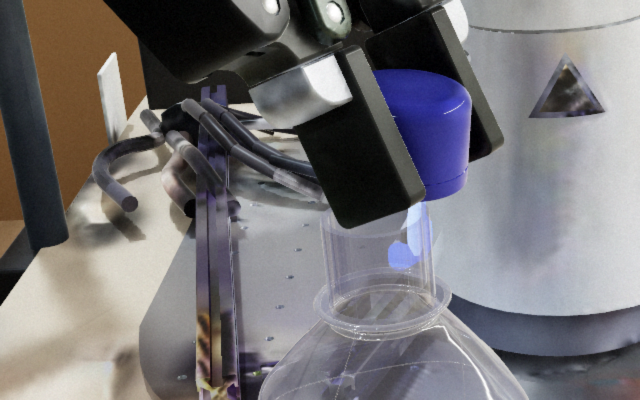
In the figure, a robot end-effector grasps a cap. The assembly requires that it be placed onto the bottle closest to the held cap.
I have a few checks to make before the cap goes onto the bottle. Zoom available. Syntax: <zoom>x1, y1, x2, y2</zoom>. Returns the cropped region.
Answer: <zoom>250, 60, 520, 330</zoom>
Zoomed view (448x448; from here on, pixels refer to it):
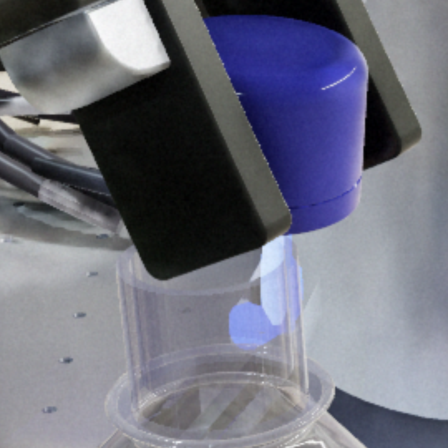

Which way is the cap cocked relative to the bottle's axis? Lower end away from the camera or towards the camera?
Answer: Away

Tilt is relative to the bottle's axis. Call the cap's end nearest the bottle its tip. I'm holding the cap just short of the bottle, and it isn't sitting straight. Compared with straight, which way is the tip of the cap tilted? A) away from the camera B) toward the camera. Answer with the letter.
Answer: A

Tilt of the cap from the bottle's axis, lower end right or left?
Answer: Left

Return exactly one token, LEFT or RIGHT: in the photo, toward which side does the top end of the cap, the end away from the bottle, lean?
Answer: RIGHT

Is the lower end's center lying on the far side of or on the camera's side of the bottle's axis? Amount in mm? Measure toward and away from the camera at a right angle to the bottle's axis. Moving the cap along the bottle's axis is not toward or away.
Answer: Far side, 12 mm

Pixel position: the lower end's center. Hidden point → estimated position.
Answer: (249, 191)

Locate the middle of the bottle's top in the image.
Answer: (206, 258)

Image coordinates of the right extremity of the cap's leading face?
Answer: (359, 194)

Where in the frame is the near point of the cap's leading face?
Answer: (254, 237)

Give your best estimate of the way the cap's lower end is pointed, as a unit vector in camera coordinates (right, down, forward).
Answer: [-0.03, 0.91, 0.42]

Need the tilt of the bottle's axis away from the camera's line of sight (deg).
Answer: 67 degrees

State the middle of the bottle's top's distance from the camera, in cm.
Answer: 30.1 cm

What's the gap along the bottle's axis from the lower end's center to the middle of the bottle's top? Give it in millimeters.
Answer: 5 mm

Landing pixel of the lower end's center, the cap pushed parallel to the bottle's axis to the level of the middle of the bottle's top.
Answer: (252, 223)

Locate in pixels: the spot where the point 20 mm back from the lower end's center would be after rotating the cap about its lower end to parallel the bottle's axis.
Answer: (238, 56)
